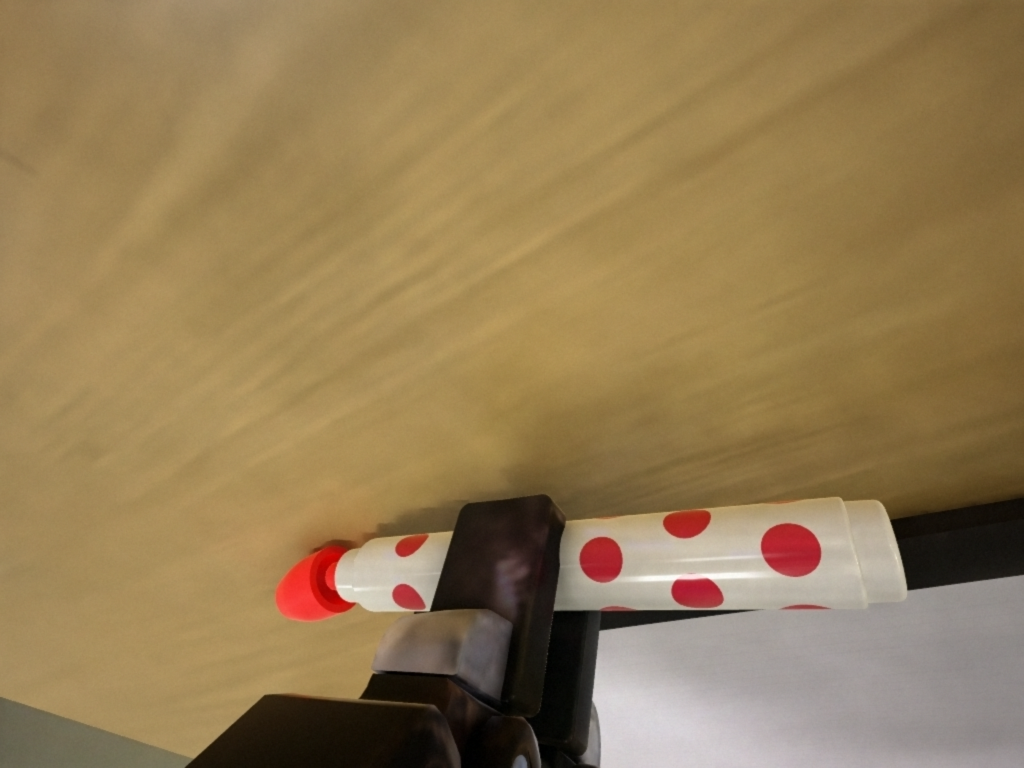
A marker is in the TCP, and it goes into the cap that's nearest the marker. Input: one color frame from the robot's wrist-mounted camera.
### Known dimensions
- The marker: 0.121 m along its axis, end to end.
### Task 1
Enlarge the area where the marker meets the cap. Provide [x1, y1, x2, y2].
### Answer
[260, 490, 470, 700]
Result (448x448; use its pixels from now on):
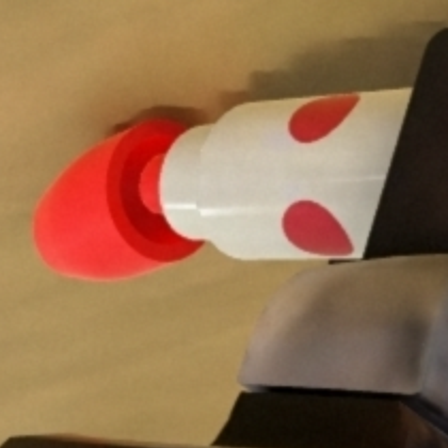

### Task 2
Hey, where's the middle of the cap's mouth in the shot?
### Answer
(165,188)

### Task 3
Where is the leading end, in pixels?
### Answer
(154,183)

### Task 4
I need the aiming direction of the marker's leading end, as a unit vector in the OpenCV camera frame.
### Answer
[-0.87, 0.20, 0.46]

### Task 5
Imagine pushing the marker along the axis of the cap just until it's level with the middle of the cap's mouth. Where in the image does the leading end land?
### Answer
(134,192)

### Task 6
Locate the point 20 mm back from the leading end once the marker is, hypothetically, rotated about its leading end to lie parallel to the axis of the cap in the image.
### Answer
(268,135)

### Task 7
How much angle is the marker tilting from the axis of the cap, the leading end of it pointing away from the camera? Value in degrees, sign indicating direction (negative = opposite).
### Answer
-1

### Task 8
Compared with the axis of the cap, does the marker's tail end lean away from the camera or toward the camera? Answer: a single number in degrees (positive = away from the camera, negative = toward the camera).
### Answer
1

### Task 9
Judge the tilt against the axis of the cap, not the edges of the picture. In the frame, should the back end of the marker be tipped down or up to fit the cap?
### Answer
up

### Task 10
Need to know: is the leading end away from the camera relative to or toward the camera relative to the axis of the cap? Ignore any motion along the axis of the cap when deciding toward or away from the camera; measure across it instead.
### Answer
Toward

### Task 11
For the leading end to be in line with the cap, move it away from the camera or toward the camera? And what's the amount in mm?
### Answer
Away, 4.6 mm

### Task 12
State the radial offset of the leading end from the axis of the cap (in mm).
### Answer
4.7 mm
